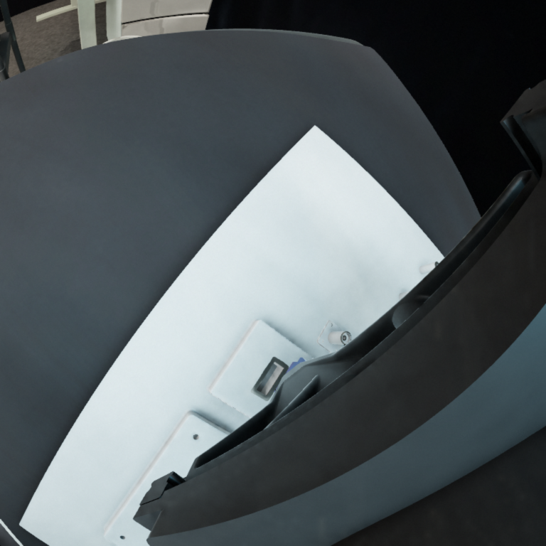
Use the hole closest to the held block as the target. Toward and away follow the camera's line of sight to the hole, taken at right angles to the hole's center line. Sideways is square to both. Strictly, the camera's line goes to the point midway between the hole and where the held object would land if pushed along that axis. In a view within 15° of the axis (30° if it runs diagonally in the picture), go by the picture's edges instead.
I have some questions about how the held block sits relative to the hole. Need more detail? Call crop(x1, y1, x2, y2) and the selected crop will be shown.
crop(210, 310, 310, 410)
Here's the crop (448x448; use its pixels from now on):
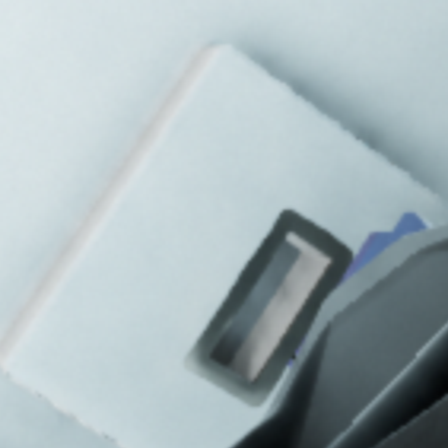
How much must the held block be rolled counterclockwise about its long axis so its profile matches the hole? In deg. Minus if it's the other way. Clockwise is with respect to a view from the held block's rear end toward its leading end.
2
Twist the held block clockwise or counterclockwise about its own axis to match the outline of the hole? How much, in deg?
Counterclockwise, 2°
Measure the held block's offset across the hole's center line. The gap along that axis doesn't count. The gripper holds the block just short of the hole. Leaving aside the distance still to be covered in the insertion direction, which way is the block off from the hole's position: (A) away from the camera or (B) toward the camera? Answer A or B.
A
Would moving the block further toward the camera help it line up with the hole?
Yes
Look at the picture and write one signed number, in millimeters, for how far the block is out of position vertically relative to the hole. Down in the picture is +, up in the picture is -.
-3.0 mm
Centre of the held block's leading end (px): (351, 313)
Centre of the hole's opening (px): (272, 308)
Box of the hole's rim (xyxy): [207, 229, 334, 386]
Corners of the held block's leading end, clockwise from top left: (369, 231), (412, 262), (332, 395), (286, 366)
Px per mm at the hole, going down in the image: 7.8
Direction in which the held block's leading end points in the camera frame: [-0.36, 0.30, 0.88]
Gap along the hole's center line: 17.2 mm
